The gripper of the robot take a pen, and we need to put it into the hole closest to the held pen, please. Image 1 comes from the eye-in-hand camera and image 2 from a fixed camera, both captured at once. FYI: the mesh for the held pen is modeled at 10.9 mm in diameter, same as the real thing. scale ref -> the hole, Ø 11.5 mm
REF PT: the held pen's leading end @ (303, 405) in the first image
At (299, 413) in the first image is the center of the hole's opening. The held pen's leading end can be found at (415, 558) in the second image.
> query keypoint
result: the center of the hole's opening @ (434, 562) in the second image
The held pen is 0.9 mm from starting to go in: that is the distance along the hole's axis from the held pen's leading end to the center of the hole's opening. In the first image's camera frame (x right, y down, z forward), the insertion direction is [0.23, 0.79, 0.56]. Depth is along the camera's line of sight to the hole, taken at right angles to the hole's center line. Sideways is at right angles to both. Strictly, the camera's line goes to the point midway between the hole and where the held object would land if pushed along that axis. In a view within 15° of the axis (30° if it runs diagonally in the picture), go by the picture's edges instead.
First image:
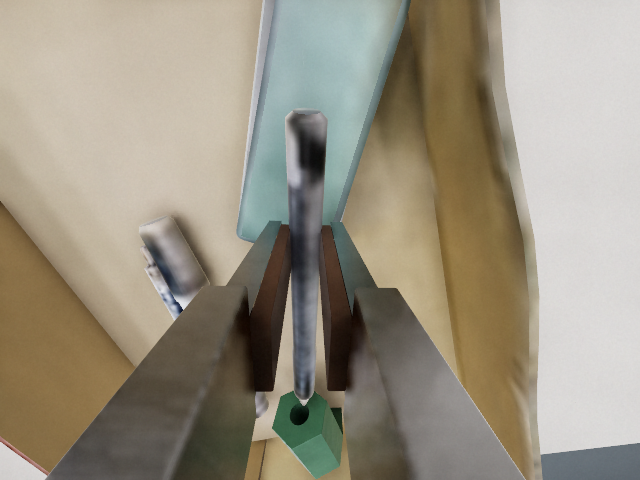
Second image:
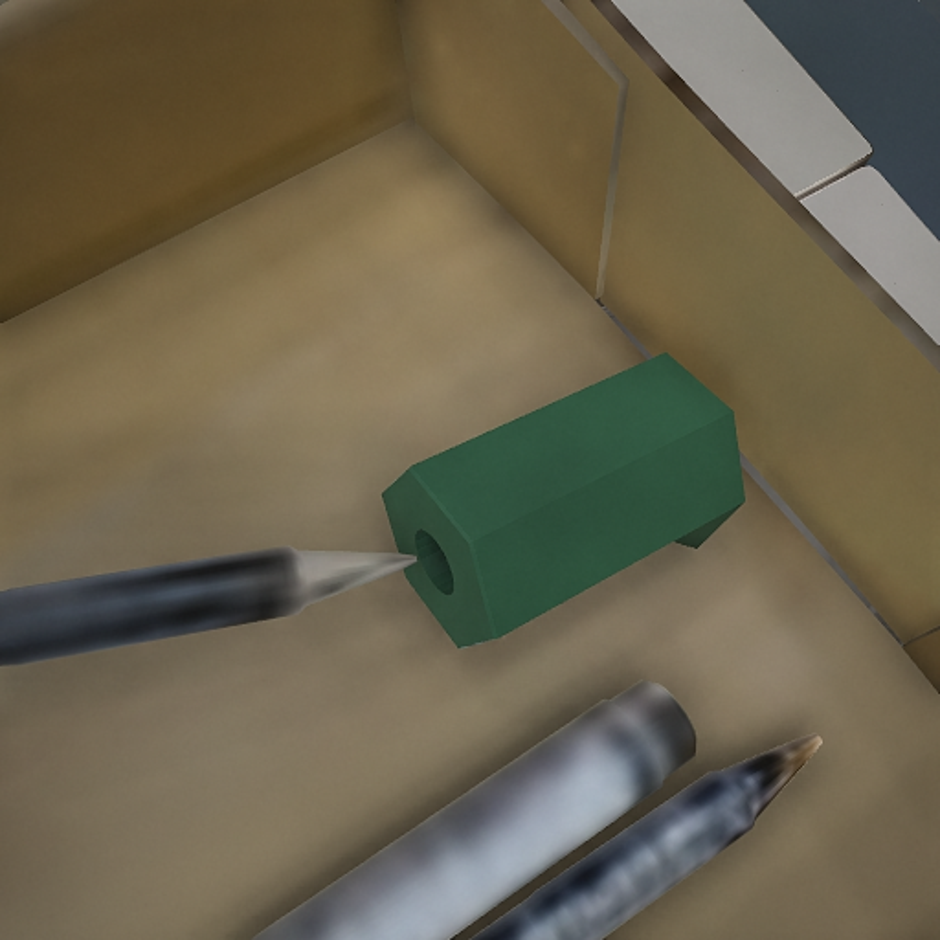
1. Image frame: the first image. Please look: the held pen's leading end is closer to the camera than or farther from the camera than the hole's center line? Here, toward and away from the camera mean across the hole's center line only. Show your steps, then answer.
The first image: leading end at (303, 405), hole at (299, 413)
The second image: leading end at (415, 558), hole at (434, 562)
Let g be the gap along the axis, d the offset away from the first image's camera, and s the offset to the right in the first image
s ≈ 4.6 mm
In the first image it looks 1.9 mm out along the axis: 0.46 g + 0.89 d - 0.02 s = 1.9
In the second image it looks 2.4 mm out along the axis: 0.94 g + 0.23 d + 0.25 s = 2.4
Solving: g = 0.9 mm, d = 1.8 mm
Final answer: farther
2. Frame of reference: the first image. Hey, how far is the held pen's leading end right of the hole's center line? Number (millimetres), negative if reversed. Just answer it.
4.6
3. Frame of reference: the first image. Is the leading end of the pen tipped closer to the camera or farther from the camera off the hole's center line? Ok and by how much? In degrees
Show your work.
Leading end at (303, 405)
50 mm back along its center line: (304, 361)
If it were straight, that would be at (276, 358)
The difference has a component of 17.0 px closer to the camera
At about 1.78 px/mm, that's 17.0 / 1.78 = 9.6 mm
Its rear end leans asin(9.6 / 50) = 11° that way, so its leading end points farther from the camera
Final answer: 11 deg farther
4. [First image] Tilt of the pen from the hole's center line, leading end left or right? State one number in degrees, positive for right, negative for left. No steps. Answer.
-11
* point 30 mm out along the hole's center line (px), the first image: (283, 388)
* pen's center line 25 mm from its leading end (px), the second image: (264, 584)
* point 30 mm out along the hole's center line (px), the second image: (263, 647)
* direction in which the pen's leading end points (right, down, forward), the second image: [0.92, -0.13, 0.37]
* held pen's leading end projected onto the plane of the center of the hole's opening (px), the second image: (420, 556)
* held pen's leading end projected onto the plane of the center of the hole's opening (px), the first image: (304, 405)
